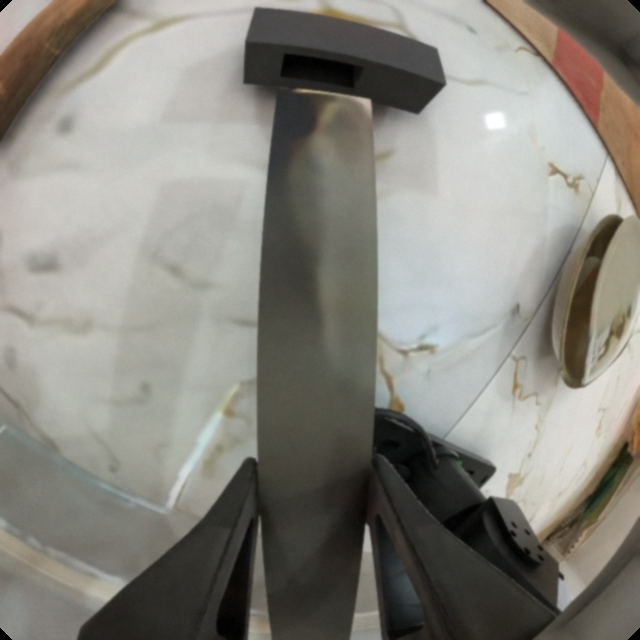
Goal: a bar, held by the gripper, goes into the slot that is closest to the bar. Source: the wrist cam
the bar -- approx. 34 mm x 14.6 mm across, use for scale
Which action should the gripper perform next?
Tilt the bar's back end 2.5° away from the camera, pivoting on its leading end. Roll it 4.0° clockwise, as seen from its back end. Move the bar 0.0007 m left and 0.0078 m away from the camera. Then slide it straight in.
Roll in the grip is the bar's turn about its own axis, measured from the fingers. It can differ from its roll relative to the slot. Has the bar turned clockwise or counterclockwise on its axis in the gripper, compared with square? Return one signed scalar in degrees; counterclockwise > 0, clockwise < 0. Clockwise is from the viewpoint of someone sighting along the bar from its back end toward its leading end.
-7.0
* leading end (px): (322, 103)
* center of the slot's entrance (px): (321, 70)
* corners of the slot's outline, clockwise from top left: (284, 53), (365, 67), (354, 88), (279, 76)
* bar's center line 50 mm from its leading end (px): (318, 220)
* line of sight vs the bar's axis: 47.0°
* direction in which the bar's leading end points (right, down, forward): [0.02, -1.00, 0.04]
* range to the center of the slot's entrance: 15.0 cm
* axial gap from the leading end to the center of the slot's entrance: 0.0279 m
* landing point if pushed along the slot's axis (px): (323, 58)
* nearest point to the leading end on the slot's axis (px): (319, 115)
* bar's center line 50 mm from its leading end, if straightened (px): (318, 223)
